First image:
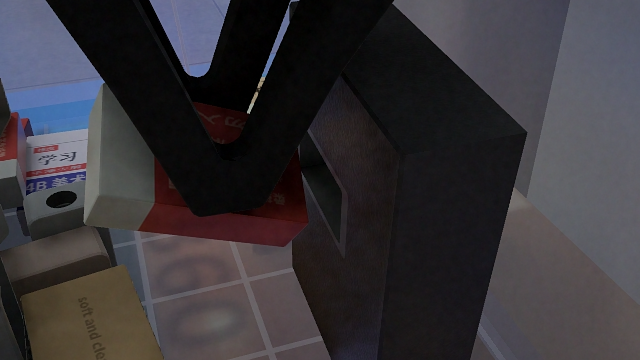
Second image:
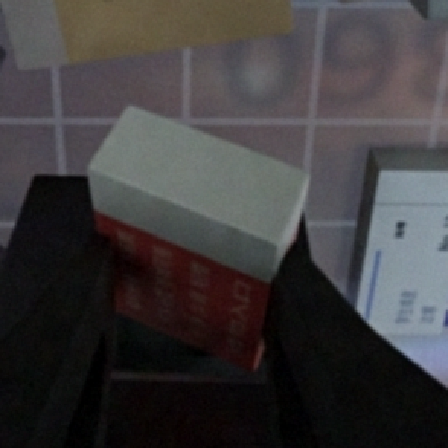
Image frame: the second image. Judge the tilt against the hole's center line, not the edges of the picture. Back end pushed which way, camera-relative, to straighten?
Away from the camera.
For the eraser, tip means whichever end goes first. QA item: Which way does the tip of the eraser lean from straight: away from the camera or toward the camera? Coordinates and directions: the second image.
The tip leans 23° away from the camera.
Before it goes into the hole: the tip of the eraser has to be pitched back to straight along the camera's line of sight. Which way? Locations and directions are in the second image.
Toward the lens
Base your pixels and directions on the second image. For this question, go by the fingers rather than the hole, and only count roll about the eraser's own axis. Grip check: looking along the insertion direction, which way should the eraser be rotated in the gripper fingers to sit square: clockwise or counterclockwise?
Counterclockwise
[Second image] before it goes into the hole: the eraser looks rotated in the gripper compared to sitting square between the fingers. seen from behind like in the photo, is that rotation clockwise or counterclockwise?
clockwise
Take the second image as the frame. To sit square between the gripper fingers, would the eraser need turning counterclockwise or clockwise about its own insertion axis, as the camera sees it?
Counterclockwise
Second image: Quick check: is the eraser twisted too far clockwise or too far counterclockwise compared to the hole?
clockwise
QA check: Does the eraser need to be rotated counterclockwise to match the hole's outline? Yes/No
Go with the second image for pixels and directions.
Yes
